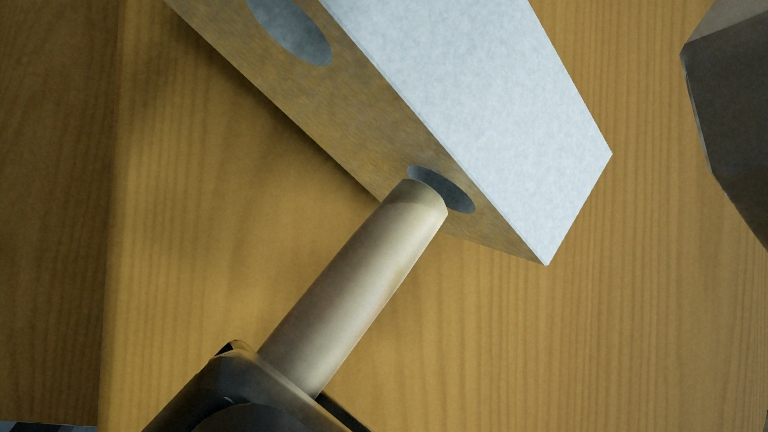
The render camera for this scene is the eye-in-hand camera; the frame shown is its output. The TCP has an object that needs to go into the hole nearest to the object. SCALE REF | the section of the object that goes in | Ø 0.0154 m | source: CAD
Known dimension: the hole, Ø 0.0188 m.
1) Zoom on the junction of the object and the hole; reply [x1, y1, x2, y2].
[220, 30, 560, 370]
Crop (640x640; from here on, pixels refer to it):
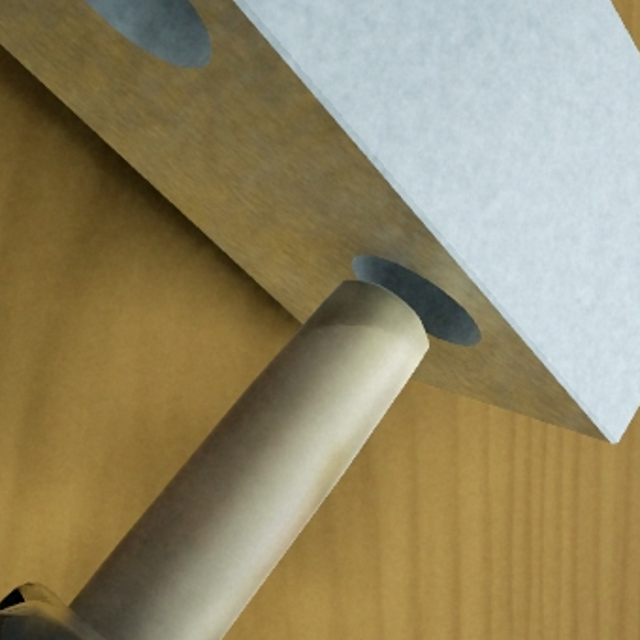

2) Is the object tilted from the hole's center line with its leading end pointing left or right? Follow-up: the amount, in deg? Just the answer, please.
Right, 4°

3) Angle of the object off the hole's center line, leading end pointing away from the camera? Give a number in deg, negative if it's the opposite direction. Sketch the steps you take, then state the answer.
If it were straight, the object would be seen about 73° from end-on
It's seen about 72° from end-on
Its tail end leans 73 - 72 = 1° towards the camera, so its leading end points away from the camera
Final answer: +1

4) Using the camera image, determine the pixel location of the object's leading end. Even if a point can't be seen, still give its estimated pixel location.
(393, 304)

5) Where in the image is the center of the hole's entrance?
(415, 301)

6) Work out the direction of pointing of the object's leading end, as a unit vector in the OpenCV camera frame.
[0.61, -0.76, 0.21]

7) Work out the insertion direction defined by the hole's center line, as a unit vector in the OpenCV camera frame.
[0.55, -0.81, 0.20]

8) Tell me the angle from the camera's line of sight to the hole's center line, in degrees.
72°

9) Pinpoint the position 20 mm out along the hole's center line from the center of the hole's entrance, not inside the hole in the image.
(328, 434)

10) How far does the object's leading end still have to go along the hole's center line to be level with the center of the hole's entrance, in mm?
1.9 mm

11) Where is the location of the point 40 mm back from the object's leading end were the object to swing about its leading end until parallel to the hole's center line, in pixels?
(210, 581)

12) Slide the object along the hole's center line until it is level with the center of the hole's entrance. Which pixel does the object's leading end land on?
(401, 292)
